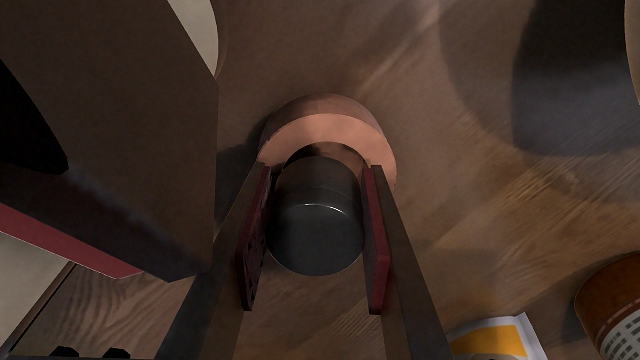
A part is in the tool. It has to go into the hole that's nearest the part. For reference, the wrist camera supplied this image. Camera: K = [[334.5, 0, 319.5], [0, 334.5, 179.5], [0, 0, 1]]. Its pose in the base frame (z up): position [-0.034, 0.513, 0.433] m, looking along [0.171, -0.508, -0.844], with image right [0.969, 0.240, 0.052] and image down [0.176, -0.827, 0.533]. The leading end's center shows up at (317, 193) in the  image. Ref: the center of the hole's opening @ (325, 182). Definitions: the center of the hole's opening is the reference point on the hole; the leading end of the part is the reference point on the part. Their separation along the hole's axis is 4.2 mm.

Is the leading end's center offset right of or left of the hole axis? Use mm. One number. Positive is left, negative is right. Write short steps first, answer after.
Leading end at (317, 193), hole at (325, 182)
Gap along the axis ≈ 4.2 mm
Pushed straight in, it lands at (317, 187)
Its miss has a component of 8.8 px left
Scale that way ≈ 2.66 px/mm
Offset = 8.8 / 2.66 = 3.3 mm
=> 3.3

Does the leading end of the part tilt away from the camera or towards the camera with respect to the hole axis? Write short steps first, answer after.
If it were straight, the part would be seen about 35° from end-on
It's seen about 34° from end-on
Its tail end leans 35 - 34 = 1° towards the camera, so its leading end points away from the camera
=> Away

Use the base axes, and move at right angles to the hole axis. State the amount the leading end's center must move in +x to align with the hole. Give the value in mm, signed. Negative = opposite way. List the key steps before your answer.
Move right ≈ 3.3 mm, along [0.95, 0.32, 0.00]
Move away from the camera ≈ -2.0 mm, along [0.32, -0.95, 0.00]
x: 3.3 × 0.95 + -2.0 × 0.32 = 2.5 mm
=> 2.5

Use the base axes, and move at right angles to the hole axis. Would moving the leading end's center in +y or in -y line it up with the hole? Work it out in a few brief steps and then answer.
Move right ≈ 3.3 mm, along [0.95, 0.32, 0.00]
Move away from the camera ≈ -2.0 mm, along [0.32, -0.95, 0.00]
y: 3.3 × 0.32 + -2.0 × -0.95 = 3.0 mm
=> +y

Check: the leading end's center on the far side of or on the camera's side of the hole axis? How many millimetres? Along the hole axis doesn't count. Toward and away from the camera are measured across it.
Far side, 2.0 mm

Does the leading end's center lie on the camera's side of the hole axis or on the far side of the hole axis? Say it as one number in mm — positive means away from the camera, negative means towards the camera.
2.0

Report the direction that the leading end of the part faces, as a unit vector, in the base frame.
[0.08, 0.00, -1.00]

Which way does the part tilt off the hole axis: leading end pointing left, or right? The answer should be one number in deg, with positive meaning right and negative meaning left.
4

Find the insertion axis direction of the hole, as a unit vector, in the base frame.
[0.00, 0.00, -1.00]

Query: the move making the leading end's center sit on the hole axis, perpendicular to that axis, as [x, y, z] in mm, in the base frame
[2.5, 2.9, 0.0]

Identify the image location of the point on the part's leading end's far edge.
(321, 227)

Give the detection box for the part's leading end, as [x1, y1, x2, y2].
[275, 156, 360, 227]

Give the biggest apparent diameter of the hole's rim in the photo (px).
90 px

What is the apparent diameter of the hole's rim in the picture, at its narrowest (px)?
76 px

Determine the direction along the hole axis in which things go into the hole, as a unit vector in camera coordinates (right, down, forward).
[-0.05, -0.53, 0.84]
